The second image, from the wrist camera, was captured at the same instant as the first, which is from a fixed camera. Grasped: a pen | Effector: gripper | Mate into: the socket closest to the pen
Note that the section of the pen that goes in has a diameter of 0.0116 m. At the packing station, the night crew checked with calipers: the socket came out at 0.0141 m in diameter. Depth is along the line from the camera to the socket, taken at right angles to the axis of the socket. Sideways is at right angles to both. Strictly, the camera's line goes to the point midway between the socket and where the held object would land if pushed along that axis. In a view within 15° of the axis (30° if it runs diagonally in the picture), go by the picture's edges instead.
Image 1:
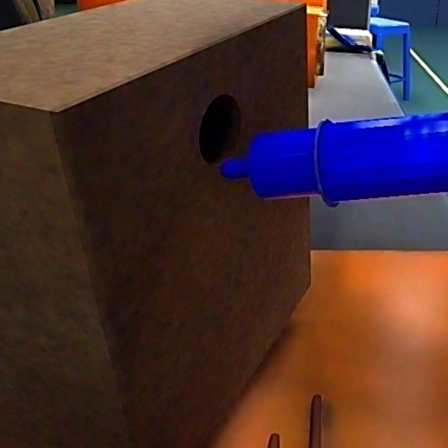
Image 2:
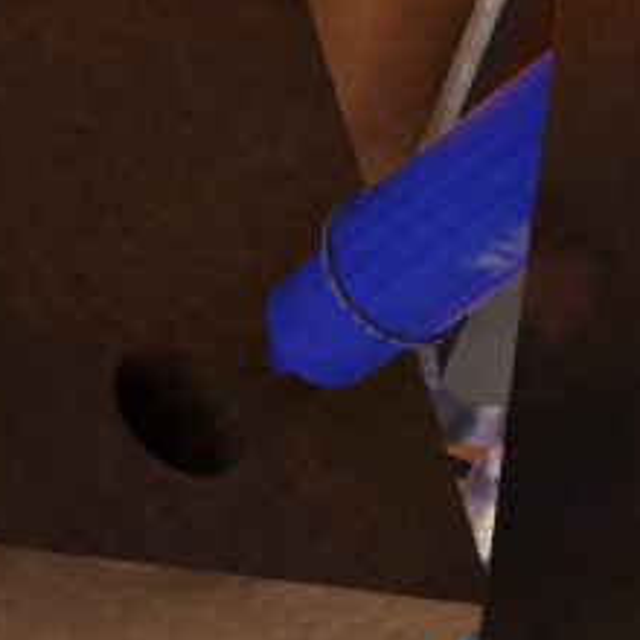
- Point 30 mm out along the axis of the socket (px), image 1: (368, 158)
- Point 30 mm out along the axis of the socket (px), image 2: (398, 214)
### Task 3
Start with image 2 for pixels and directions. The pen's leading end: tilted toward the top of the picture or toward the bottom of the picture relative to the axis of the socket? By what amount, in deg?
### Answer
3.3 deg up
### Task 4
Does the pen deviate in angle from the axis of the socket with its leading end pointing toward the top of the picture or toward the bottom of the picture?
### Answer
Up
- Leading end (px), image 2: (276, 363)
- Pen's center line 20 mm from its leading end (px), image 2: (396, 273)
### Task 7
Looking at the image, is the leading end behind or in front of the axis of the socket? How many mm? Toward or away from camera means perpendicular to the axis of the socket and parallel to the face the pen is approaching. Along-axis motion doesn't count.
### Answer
8 mm behind
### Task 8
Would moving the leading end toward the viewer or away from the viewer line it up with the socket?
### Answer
Toward
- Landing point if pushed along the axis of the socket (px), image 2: (244, 391)
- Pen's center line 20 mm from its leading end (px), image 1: (327, 160)
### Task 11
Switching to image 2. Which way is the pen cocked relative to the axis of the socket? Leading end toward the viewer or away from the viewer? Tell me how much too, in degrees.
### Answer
15.3 deg away
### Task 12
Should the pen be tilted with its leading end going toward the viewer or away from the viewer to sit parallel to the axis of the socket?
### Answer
Toward
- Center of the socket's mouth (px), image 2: (182, 410)
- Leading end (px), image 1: (221, 170)
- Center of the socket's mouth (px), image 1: (221, 130)
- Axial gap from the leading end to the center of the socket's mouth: 5 mm
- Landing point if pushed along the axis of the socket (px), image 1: (198, 165)
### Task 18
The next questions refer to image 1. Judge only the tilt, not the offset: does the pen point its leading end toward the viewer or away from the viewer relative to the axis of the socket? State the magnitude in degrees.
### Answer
1.2 deg toward
